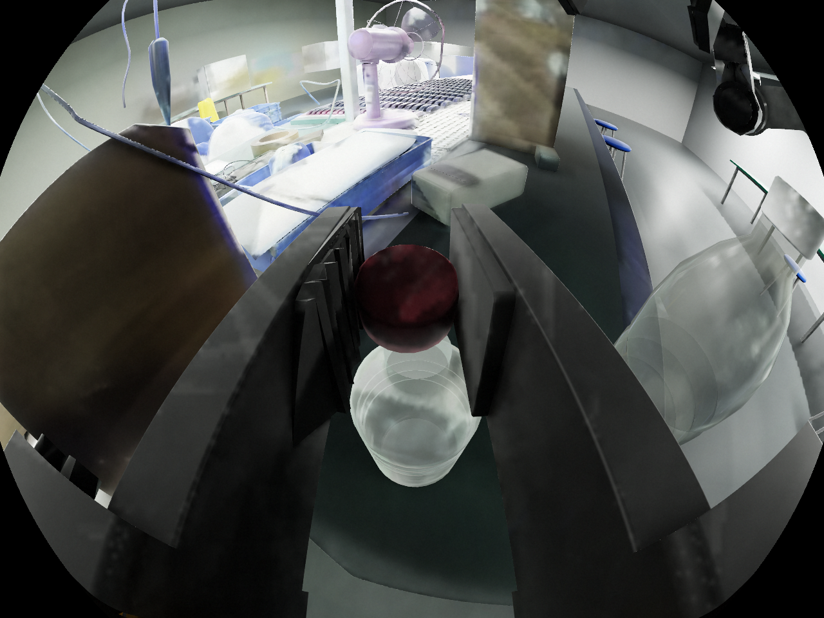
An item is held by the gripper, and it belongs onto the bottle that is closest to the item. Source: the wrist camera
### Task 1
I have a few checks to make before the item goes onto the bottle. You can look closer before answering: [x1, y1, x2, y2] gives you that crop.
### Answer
[340, 250, 500, 410]
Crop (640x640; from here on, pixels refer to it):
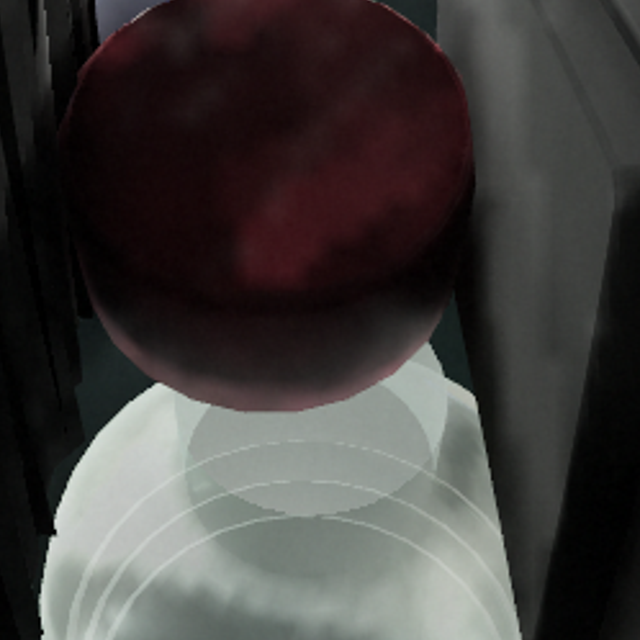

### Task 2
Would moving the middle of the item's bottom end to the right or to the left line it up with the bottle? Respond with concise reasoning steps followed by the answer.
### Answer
Leading end at (270, 248), bottle at (311, 392)
Gap along the axis ≈ 18.4 mm
Pushed straight on, it lands at (275, 398)
Its miss has a component of 35.6 px to the left
Scale that way ≈ 12.5 px/mm
Offset = 35.6 / 12.5 = 2.8 mm
Answer: Right

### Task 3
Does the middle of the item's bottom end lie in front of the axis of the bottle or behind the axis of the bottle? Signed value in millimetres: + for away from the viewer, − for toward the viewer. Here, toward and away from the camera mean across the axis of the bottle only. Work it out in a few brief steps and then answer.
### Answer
Leading end at (270, 248), bottle at (311, 392)
Gap along the axis ≈ 18.4 mm
Pushed straight on, it lands at (275, 398)
Its miss has a component of 5.2 px toward the viewer
Scale that way ≈ 10.42 px/mm
Offset = 5.2 / 10.42 = 0.5 mm
Answer: -0.5

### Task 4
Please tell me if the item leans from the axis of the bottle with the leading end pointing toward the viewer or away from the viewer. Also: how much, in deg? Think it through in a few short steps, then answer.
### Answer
Leading end at (270, 248)
10 mm back along its center line: (268, 160)
If it were straight, that would be at (267, 143)
The difference has a component of 16.3 px toward the viewer
At about 11.57 px/mm, that's 16.3 / 11.57 = 1.4 mm
Its back end leans asin(1.4 / 10) = 8° that way, so its leading end points away from the viewer
Answer: 8 degrees away
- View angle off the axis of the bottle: 33 degrees
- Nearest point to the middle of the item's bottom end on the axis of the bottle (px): (312, 242)
